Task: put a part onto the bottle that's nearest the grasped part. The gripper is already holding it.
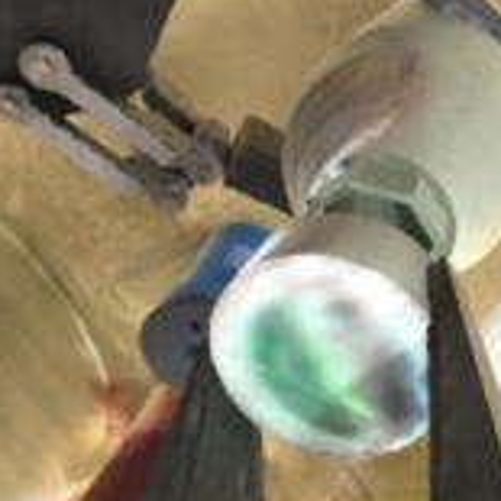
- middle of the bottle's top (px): [368, 254]
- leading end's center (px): [349, 310]
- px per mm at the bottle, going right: 6.0
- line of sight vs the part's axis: 33°
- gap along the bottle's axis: 19.4 mm
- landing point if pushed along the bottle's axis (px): [369, 252]
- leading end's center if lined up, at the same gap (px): [347, 312]
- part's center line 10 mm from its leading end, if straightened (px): [335, 350]
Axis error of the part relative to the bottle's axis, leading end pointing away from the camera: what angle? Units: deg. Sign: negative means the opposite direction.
-1
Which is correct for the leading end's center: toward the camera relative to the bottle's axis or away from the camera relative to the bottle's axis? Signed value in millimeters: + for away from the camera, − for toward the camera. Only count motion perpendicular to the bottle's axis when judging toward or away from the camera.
-0.4
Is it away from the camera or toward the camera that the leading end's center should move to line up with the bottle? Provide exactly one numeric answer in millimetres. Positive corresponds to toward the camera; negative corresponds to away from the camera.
-0.4
